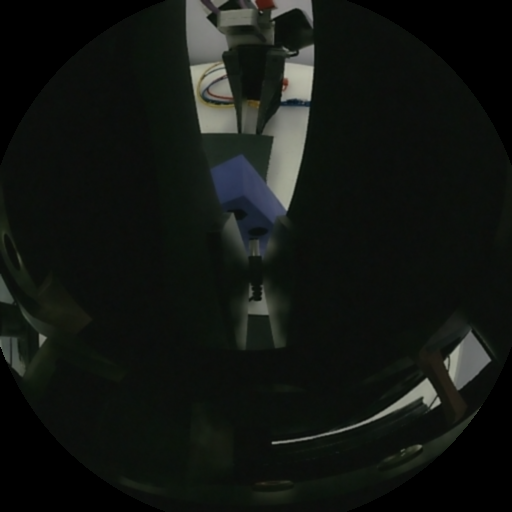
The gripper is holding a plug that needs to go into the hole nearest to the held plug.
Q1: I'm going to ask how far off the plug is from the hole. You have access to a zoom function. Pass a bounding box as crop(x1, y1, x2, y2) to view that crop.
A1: crop(210, 200, 310, 300)
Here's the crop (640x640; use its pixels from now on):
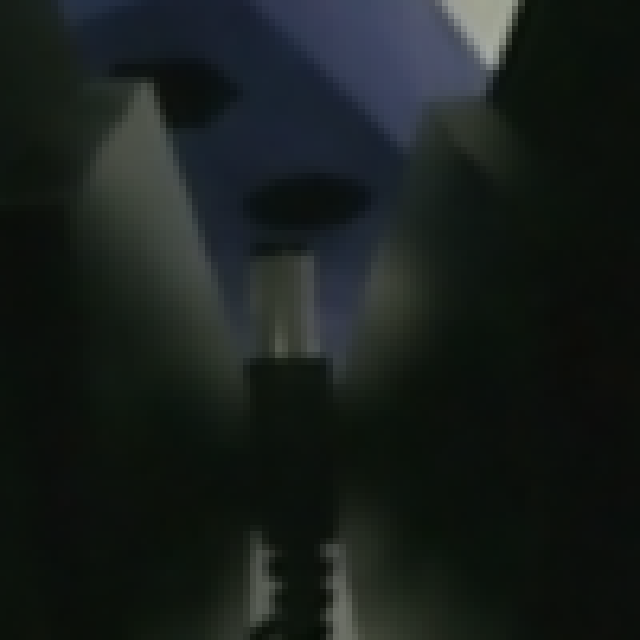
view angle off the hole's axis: 66°
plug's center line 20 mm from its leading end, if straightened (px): (295, 465)
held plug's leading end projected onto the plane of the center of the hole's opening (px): (276, 208)
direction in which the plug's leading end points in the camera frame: [-0.06, -1.00, -0.02]
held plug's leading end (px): (279, 244)
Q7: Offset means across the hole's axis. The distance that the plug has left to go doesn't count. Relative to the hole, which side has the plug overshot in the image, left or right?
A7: Left
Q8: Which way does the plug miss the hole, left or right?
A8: left
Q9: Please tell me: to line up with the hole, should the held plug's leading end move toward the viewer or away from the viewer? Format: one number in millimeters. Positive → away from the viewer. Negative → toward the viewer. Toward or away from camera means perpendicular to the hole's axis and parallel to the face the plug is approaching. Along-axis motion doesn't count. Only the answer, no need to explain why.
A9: -0.6
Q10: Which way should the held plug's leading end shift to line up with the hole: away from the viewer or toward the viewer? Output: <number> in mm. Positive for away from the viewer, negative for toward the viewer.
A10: -0.6
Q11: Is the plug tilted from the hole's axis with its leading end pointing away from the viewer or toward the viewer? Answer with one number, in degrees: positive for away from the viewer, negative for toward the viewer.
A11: -18
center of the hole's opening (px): (308, 203)
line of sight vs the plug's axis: 86°
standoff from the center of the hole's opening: 3.5 mm
